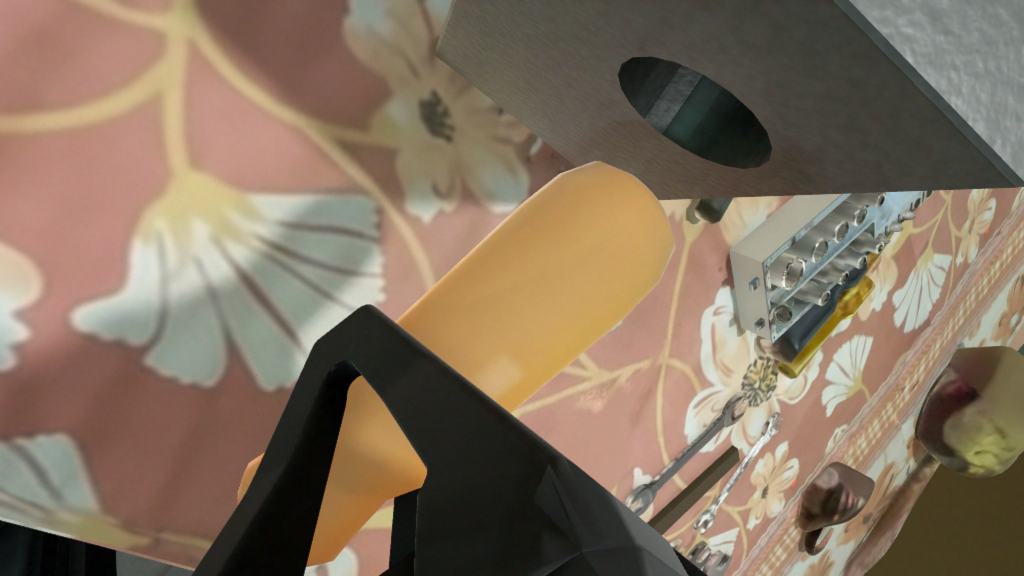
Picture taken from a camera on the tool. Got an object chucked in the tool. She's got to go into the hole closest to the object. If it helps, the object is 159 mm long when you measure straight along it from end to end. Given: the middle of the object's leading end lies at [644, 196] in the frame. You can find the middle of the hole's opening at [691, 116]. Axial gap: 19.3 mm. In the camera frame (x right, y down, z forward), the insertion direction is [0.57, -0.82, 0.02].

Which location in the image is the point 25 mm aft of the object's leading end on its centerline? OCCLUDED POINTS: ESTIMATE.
[548, 283]
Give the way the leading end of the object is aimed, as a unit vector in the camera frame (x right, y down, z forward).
[0.74, -0.67, -0.01]
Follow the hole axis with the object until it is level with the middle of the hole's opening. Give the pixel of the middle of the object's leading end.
[700, 114]
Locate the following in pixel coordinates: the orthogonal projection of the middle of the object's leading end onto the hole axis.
[636, 196]
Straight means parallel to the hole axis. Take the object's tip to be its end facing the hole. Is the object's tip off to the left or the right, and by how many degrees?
The right, 13°
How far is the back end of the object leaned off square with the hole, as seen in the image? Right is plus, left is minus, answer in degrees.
-13°
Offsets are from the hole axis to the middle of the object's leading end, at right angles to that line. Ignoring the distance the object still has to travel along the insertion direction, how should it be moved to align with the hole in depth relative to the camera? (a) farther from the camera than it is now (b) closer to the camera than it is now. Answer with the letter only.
a
